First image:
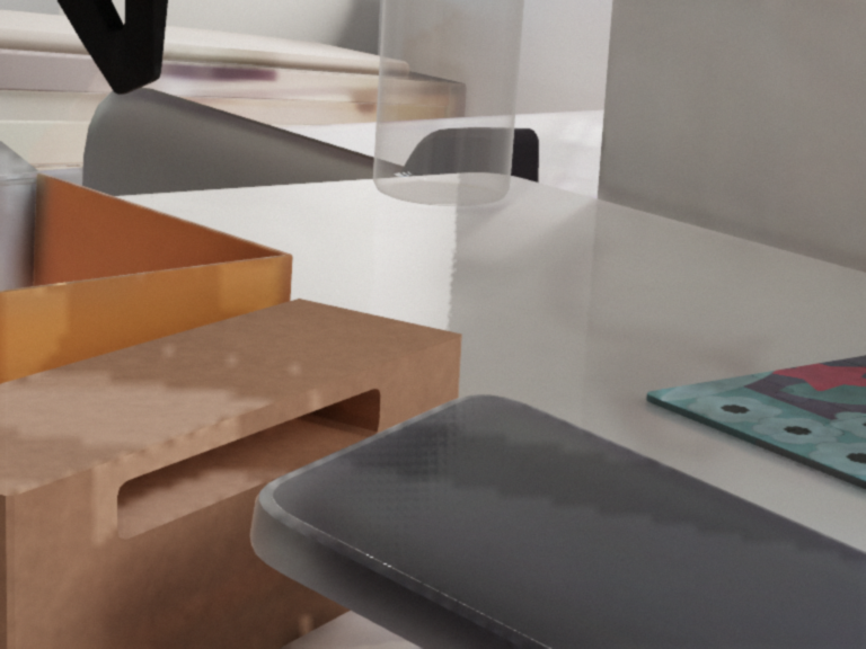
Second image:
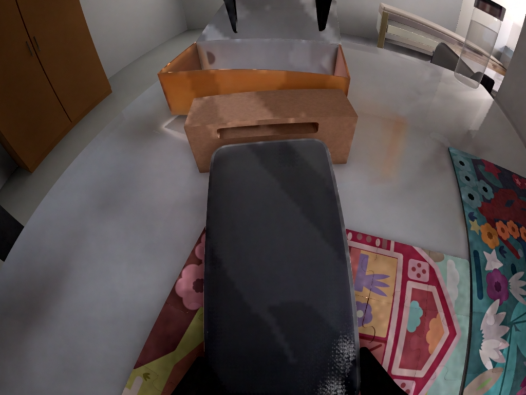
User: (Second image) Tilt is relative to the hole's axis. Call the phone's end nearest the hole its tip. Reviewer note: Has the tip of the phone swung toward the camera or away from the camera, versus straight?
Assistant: The tip has swung 9.8° toward the camera.
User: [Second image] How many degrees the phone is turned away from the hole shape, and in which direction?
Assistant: 1.8° counterclockwise
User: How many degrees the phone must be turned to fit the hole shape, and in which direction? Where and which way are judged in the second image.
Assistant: 1.8° clockwise
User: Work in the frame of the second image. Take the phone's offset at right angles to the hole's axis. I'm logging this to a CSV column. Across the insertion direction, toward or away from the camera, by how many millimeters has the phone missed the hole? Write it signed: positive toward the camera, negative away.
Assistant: 6.5
